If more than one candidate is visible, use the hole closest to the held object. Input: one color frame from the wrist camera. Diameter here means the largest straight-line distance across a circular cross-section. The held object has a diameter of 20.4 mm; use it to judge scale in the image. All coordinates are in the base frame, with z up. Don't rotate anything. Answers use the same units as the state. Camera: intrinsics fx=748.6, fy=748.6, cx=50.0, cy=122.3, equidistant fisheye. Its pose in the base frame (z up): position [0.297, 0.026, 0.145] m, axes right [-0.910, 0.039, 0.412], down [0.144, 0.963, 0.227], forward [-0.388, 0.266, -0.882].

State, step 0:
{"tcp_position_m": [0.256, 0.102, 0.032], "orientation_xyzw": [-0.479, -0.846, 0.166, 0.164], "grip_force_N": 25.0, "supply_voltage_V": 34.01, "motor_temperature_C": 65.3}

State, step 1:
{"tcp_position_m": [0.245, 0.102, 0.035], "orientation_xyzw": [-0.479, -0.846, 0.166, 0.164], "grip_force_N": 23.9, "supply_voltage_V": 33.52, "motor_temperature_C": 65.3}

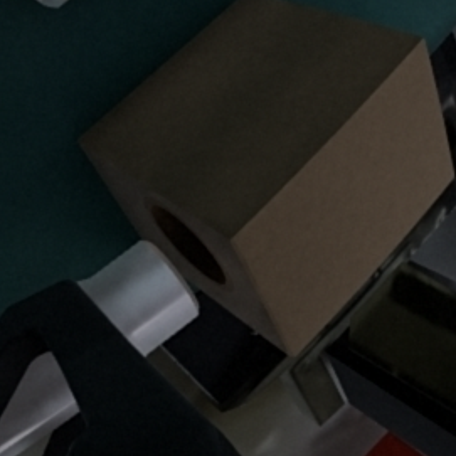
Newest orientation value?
[-0.479, -0.846, 0.166, 0.164]
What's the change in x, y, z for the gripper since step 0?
[-0.011, 0.000, 0.003]
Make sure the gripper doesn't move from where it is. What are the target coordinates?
[0.245, 0.102, 0.035]
